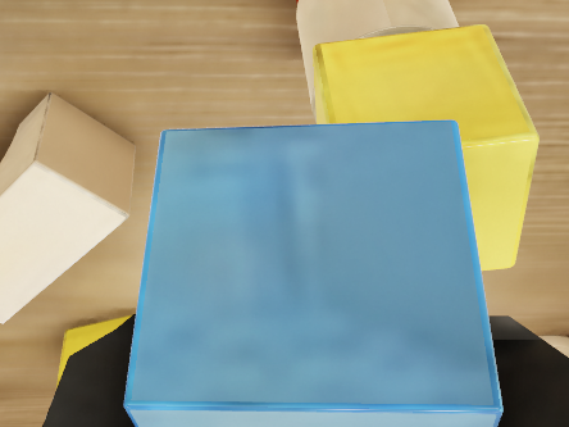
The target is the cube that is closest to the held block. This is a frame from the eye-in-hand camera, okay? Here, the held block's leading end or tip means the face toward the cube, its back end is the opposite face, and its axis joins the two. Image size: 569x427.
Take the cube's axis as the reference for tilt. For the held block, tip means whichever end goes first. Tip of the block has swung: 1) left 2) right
2

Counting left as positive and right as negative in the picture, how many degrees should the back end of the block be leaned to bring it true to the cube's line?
-8°

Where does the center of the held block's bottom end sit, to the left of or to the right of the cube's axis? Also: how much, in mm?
left, 17 mm

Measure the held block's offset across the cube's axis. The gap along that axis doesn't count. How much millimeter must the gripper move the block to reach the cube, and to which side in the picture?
17 mm to the right

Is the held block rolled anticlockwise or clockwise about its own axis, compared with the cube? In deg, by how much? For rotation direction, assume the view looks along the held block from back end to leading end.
clockwise, 1 degree

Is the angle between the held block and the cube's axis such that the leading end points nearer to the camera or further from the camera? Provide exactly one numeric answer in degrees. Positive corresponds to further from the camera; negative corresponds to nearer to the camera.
-6

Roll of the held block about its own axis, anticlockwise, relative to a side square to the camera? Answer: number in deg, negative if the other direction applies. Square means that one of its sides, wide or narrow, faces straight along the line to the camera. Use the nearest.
2

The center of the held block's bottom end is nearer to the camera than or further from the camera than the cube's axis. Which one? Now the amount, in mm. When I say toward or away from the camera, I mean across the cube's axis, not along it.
nearer, 11 mm

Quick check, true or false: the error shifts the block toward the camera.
True
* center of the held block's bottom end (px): x=317, y=280
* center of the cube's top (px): x=431, y=219
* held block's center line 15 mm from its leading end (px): x=317, y=388
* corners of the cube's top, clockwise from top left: x=330, y=158, x=543, y=133, x=517, y=270, x=338, y=290
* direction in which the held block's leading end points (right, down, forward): [0.06, -0.79, 0.62]
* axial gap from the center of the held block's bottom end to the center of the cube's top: 16 mm
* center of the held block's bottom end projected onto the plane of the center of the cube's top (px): x=305, y=192
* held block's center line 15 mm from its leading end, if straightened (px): x=331, y=380
